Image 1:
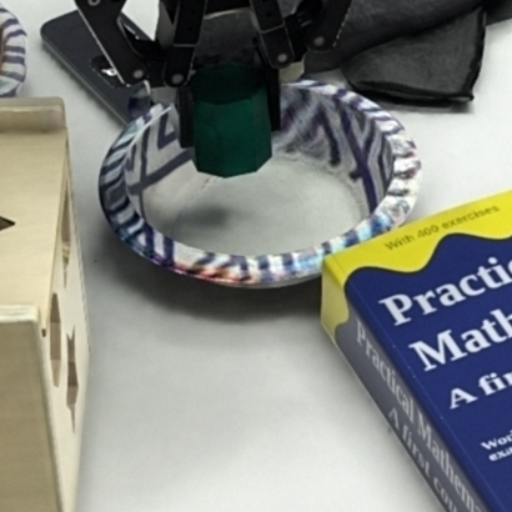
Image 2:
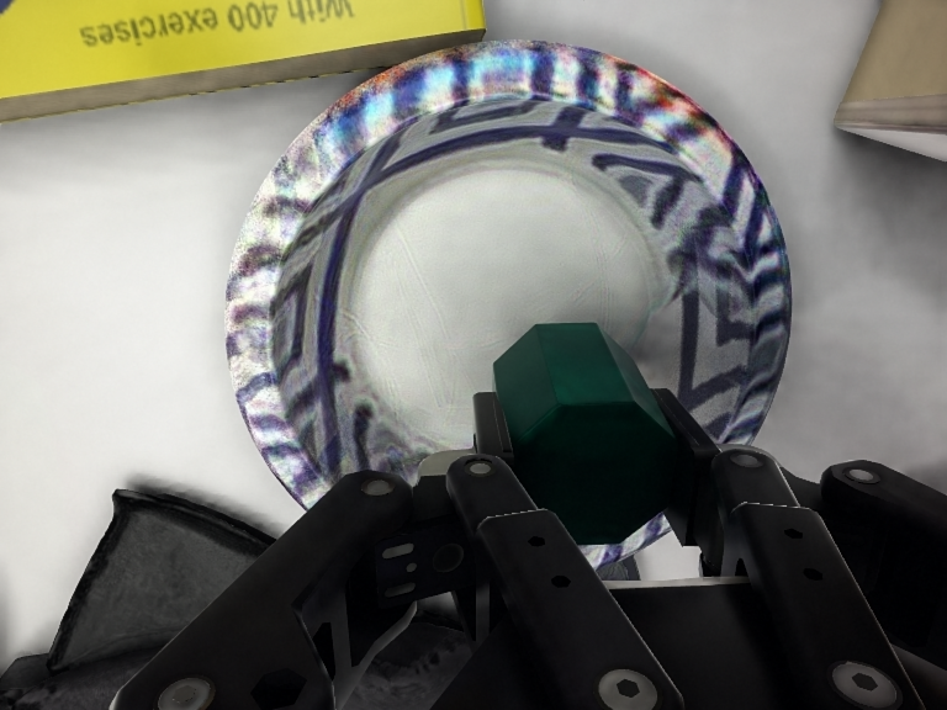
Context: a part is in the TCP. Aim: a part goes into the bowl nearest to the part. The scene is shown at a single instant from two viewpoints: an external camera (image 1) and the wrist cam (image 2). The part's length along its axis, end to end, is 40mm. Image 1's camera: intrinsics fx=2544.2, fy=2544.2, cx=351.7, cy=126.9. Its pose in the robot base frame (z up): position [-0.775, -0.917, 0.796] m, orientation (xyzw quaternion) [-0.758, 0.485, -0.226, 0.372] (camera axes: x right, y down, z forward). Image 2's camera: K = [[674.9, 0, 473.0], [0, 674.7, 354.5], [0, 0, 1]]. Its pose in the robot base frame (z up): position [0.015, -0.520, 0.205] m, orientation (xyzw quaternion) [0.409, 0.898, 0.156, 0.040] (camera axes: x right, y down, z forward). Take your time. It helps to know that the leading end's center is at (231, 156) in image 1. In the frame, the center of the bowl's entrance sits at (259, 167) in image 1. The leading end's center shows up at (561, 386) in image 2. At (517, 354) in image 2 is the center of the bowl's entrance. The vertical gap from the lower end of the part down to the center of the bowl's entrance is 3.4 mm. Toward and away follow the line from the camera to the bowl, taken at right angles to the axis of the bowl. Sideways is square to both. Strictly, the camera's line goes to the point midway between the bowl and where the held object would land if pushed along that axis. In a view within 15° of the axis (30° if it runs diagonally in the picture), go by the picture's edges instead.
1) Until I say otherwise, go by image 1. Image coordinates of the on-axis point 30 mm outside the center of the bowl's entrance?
(256, 117)

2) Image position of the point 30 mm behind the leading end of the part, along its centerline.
(225, 101)

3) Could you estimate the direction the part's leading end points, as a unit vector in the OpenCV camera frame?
[0.06, 0.86, 0.50]

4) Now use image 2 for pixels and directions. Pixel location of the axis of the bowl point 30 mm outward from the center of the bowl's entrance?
(532, 396)

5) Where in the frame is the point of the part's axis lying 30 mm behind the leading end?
(583, 451)

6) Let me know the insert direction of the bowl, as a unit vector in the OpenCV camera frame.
[-0.06, -0.31, 0.95]

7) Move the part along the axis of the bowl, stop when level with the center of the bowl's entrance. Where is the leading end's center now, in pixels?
(559, 381)

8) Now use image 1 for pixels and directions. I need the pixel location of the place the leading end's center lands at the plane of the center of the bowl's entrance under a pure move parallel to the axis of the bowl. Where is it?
(231, 162)

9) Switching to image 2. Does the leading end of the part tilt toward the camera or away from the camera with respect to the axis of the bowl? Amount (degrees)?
Toward, 8°

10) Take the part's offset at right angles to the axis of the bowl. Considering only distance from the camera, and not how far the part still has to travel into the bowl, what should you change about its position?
Move it closer to the camera

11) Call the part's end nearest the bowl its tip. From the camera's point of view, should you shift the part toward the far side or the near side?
The near side

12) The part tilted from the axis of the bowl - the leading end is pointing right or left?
Right

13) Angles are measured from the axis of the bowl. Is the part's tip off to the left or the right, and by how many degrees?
The right, 4°

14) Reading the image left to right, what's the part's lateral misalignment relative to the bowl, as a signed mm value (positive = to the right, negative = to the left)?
+7.4 mm

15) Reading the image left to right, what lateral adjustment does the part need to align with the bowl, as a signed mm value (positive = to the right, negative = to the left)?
-7.4 mm

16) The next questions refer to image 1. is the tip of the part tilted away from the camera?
no

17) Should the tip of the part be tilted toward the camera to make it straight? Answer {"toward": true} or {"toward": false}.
{"toward": false}
